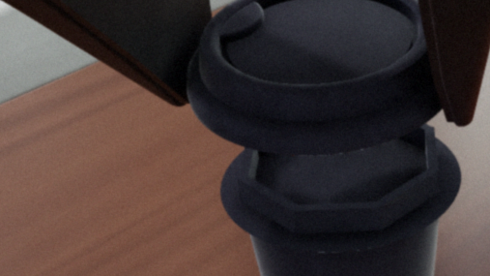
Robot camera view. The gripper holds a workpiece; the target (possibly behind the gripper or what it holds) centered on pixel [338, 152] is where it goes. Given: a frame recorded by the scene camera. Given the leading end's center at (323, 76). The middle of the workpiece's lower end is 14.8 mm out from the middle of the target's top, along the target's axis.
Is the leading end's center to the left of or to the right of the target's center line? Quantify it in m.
left, 0.0011 m
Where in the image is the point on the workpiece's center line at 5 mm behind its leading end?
(320, 44)
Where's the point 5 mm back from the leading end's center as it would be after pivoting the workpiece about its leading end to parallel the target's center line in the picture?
(320, 42)
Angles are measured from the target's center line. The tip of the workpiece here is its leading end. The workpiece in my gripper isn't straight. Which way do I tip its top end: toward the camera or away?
Away from the camera.
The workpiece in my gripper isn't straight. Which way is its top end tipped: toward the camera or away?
Toward the camera.
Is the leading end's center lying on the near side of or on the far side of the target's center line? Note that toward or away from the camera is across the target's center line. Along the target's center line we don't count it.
near side
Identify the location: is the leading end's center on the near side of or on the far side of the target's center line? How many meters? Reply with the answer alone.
near side, 0.0042 m
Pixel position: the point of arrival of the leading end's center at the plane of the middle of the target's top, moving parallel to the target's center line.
(331, 168)
